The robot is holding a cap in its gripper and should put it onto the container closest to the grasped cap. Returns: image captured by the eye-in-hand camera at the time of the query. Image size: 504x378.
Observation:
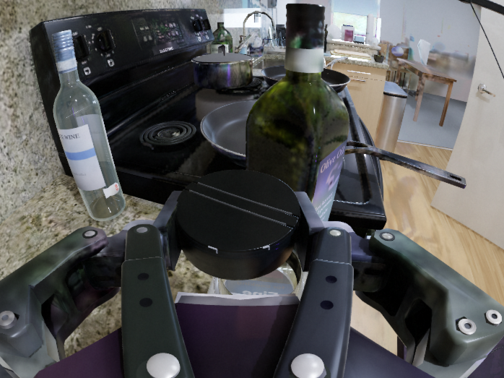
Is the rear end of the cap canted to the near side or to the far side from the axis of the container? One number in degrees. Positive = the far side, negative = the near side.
1.4
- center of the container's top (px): [260, 268]
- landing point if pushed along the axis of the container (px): [237, 273]
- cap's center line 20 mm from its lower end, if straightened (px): [237, 202]

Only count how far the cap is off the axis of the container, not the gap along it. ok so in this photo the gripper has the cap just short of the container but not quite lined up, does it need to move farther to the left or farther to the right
farther to the right

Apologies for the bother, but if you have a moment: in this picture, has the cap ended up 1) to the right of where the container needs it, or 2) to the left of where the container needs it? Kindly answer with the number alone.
2
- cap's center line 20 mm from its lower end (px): [237, 202]
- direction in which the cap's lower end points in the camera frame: [0.02, 0.89, 0.46]
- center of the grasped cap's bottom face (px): [237, 233]

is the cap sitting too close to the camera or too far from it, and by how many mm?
too close to the camera, 4 mm

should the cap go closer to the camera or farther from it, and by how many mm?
farther from the camera, 4 mm
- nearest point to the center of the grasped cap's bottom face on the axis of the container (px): [264, 228]

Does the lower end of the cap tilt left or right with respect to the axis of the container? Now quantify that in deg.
left, 0.5°
